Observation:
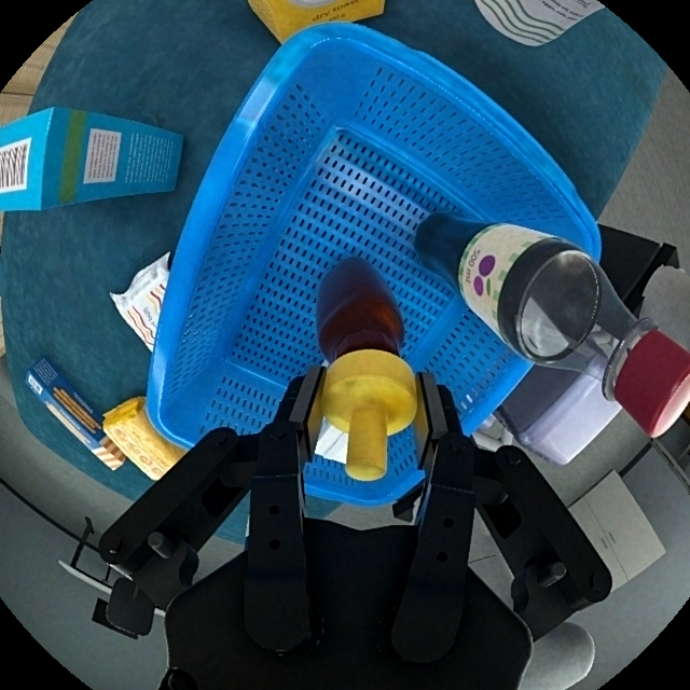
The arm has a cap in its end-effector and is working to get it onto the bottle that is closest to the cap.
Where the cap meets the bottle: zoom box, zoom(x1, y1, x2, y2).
zoom(200, 270, 470, 540)
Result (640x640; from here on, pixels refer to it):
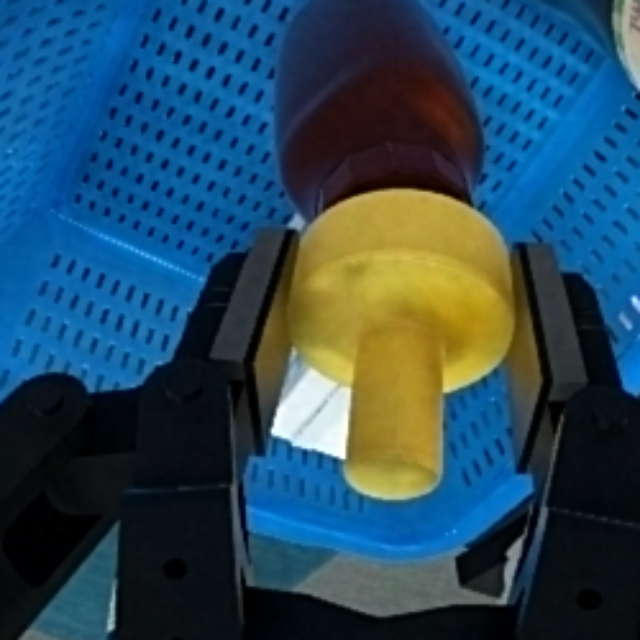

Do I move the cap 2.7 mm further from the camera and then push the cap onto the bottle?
Not yet. Swing the cap's back end 10 deg to the right and 8 deg nearer to the camera, pivoting on its leading end. Then make that move, and guide it straight on.
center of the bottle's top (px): (399, 237)
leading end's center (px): (402, 269)
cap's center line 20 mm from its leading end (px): (399, 353)
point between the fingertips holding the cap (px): (402, 293)
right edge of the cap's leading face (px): (509, 260)
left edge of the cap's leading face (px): (300, 277)
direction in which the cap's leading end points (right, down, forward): [0.09, -0.62, 0.78]
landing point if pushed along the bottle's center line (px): (394, 227)
